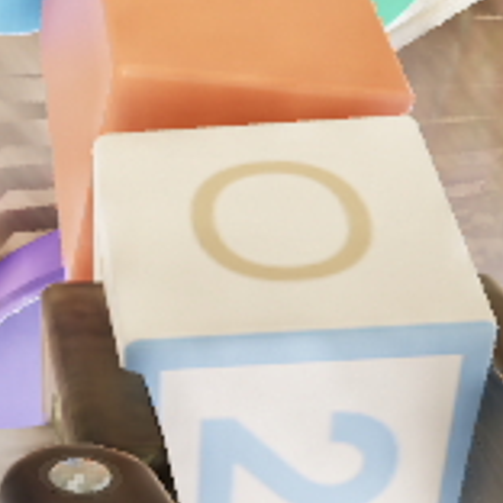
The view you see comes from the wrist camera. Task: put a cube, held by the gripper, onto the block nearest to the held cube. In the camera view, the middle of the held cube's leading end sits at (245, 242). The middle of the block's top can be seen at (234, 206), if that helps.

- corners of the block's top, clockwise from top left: (115, 65), (420, 95), (341, 333), (64, 307)
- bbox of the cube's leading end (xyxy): [91, 108, 416, 361]
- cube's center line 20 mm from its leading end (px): (279, 380)
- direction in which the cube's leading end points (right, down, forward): [0.02, -0.62, 0.78]
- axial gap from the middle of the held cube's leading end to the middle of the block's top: 0.0024 m
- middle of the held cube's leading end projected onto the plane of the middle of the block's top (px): (241, 228)
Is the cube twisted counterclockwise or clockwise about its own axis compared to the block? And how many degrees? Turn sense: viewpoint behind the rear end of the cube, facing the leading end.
11 degrees counterclockwise
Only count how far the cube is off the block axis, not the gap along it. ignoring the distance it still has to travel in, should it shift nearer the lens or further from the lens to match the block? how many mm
nearer the lens, 2.9 mm
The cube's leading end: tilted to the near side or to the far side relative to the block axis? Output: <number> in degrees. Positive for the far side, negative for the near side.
-3
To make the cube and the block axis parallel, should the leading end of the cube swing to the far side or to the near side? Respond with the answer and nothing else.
far side
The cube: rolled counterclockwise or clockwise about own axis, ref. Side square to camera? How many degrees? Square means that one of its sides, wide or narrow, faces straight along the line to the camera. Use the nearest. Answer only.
13 degrees clockwise
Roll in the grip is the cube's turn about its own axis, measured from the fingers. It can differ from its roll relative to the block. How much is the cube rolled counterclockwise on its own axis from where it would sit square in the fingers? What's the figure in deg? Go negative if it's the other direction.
+3
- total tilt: 3 degrees
